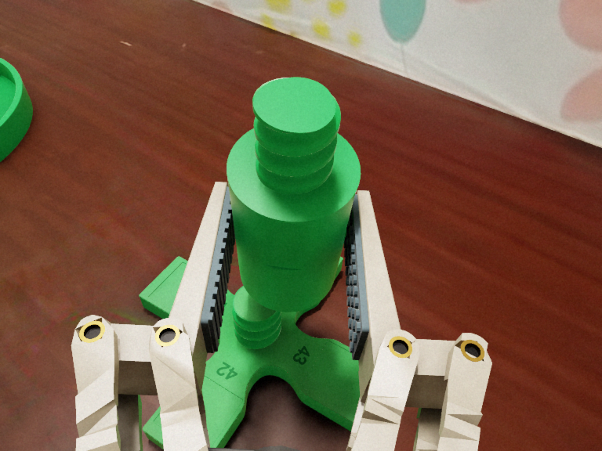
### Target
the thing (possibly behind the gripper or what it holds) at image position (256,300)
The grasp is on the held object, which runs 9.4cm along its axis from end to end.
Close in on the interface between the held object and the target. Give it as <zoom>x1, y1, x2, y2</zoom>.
<zoom>100, 60, 430, 390</zoom>
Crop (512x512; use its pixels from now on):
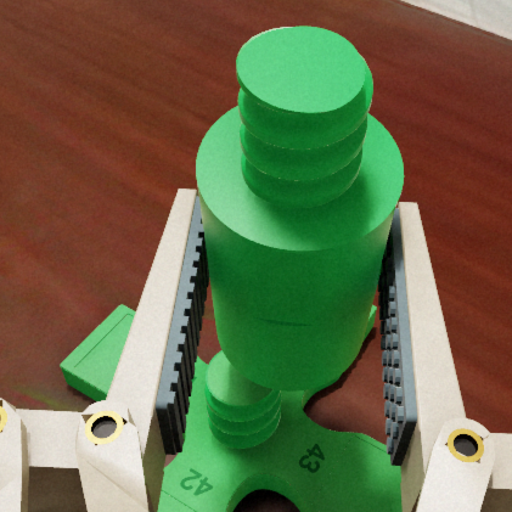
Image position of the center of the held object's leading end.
(291, 321)
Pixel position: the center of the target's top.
(241, 373)
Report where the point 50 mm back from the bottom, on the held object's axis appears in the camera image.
(297, 215)
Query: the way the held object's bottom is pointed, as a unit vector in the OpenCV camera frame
[-0.05, 0.55, 0.83]
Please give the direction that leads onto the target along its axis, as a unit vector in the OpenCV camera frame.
[-0.05, 0.68, 0.73]
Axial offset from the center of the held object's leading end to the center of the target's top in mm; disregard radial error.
21.1 mm
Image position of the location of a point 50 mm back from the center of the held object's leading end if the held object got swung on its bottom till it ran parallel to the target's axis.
(296, 188)
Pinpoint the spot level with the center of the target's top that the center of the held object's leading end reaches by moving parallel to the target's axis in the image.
(289, 363)
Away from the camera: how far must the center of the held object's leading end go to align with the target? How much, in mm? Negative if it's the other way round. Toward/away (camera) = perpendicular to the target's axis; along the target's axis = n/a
-3.5
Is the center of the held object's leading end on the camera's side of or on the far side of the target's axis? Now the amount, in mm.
Far side, 3.5 mm
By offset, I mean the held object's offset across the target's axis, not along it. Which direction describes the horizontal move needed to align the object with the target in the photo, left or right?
Left
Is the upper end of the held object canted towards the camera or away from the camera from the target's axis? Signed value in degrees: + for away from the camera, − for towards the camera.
-9
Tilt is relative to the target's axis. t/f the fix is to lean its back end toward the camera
false
